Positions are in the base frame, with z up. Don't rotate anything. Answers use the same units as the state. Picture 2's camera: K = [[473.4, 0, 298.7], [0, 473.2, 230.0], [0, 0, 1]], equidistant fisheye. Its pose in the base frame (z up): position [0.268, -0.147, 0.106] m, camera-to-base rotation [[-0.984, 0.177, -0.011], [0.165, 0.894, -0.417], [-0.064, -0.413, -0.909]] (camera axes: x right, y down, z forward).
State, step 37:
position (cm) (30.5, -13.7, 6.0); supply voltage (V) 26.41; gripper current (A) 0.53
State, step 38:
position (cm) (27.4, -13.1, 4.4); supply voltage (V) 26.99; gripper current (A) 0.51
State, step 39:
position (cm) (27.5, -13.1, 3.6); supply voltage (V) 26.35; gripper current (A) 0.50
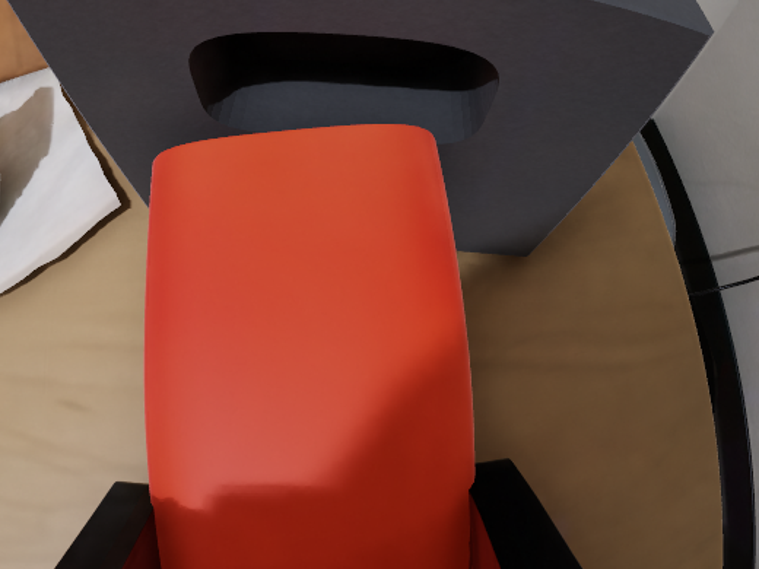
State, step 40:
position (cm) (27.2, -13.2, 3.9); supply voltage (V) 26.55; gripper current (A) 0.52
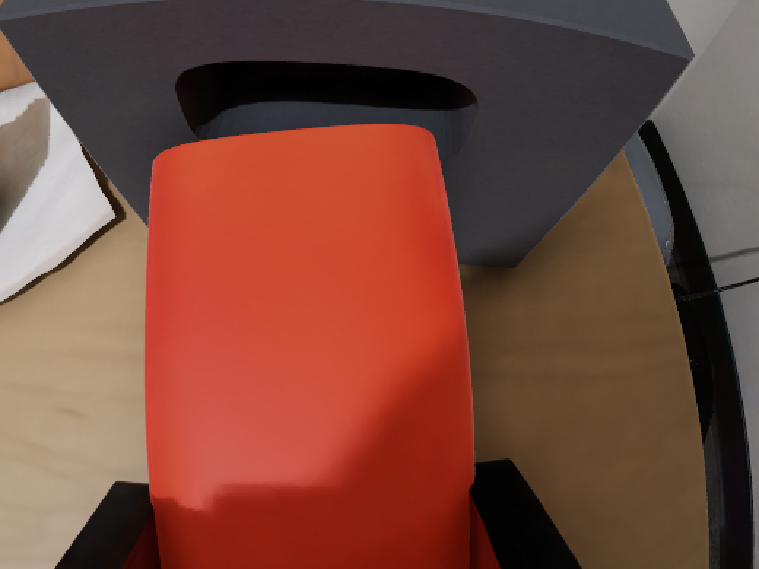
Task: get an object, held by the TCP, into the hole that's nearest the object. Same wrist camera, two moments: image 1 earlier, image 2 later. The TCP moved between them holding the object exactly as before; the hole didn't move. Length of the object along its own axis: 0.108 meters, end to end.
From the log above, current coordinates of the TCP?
(27.2, -13.2, 3.9)
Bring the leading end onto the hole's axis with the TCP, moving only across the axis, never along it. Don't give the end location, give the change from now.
(-0.4, 0.1, 0.6)
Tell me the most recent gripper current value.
0.52 A
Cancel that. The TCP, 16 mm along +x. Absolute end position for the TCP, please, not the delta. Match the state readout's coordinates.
(28.8, -13.2, 3.9)
